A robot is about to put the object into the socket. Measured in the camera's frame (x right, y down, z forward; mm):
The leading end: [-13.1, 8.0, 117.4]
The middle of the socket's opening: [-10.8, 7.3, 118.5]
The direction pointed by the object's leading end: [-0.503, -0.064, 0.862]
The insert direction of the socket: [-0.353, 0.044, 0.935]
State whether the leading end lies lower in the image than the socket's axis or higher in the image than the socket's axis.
lower
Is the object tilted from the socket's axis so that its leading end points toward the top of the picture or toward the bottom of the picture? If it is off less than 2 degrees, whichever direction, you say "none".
up
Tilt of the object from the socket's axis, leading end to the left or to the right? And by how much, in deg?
left, 9.6 degrees
